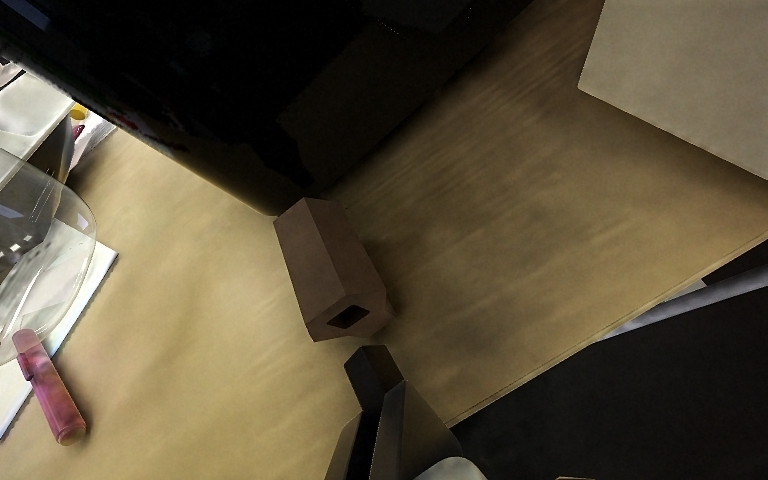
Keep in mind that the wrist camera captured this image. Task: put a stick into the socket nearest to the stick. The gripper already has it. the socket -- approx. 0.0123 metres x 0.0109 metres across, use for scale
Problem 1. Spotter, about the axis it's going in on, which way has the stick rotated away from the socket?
Counterclockwise
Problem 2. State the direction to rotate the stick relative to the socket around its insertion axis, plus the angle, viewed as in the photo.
clockwise, 17°
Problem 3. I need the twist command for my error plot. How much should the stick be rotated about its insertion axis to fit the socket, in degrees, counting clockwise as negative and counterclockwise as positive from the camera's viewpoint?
-17°
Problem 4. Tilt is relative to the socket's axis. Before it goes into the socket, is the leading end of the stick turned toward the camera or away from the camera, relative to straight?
away
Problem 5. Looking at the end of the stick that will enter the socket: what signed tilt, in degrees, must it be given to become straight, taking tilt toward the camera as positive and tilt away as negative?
4°
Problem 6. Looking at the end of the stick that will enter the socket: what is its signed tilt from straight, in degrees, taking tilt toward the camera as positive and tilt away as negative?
-4°
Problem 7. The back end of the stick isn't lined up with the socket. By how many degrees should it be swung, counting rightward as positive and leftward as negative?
-3°
